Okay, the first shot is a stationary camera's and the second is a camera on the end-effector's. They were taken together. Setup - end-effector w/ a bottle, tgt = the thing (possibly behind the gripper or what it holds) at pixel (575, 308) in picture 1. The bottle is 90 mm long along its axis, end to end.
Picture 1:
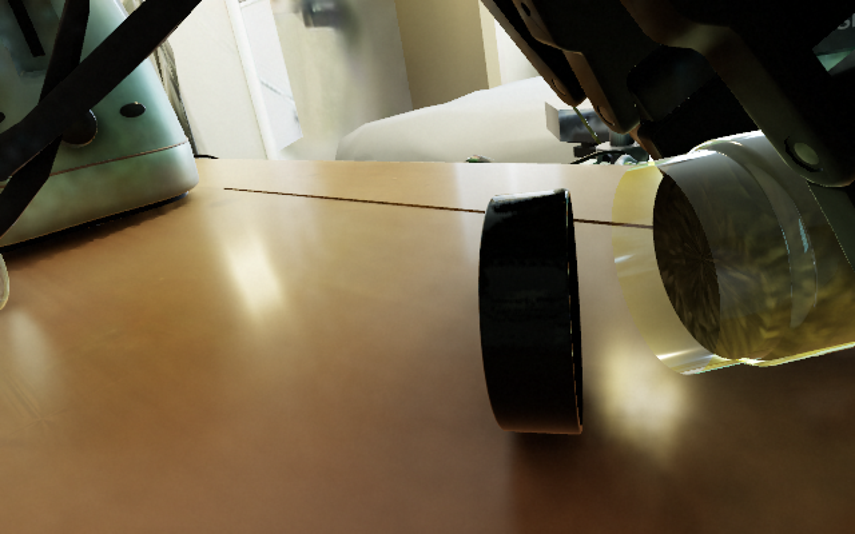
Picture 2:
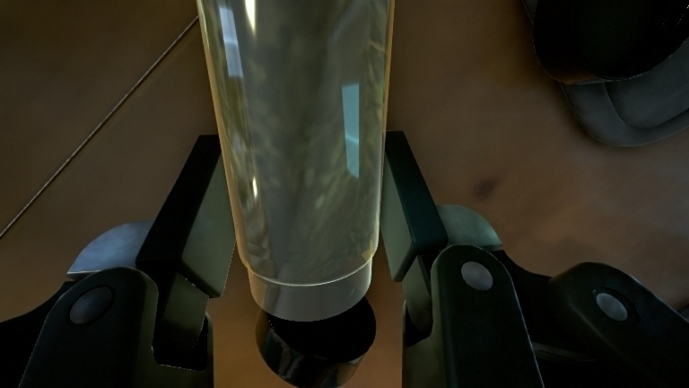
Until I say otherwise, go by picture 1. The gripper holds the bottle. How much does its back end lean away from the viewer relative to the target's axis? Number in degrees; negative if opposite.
+19

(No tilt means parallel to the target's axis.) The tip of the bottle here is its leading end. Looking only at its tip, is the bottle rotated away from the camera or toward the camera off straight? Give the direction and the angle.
Toward the camera, 19°

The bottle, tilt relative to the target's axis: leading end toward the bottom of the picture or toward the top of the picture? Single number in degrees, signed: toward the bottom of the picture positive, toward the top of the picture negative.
+10

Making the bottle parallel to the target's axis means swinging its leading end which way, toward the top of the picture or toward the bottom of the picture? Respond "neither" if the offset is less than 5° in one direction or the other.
Up

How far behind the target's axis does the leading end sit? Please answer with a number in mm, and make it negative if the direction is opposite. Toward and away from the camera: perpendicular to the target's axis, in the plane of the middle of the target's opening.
+7.1

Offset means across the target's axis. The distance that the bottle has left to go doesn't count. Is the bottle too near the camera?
No

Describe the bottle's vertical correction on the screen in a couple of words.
Move it down

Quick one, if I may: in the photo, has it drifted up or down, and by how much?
Up, 6.7 mm

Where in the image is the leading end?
(656, 269)

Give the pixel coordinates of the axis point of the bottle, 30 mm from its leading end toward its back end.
(808, 235)

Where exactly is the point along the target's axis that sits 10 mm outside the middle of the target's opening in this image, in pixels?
(634, 307)

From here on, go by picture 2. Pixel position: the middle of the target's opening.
(323, 303)

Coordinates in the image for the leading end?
(312, 271)

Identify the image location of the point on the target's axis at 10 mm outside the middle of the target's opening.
(332, 282)

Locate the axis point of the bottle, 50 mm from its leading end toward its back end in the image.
(305, 118)

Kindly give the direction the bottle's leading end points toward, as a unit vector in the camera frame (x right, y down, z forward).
[-0.01, 0.94, 0.35]

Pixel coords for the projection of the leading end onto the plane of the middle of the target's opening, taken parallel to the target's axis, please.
(299, 304)

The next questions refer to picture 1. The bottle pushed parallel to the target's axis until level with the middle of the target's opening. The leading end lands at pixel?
(575, 273)

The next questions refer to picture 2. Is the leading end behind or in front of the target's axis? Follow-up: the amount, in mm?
In front, 5.5 mm

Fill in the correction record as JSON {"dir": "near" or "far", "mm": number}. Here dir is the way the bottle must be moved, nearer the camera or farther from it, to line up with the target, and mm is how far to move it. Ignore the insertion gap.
{"dir": "far", "mm": 5.5}

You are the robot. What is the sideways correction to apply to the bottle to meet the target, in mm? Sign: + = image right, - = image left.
+8.1 mm

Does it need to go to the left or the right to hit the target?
right
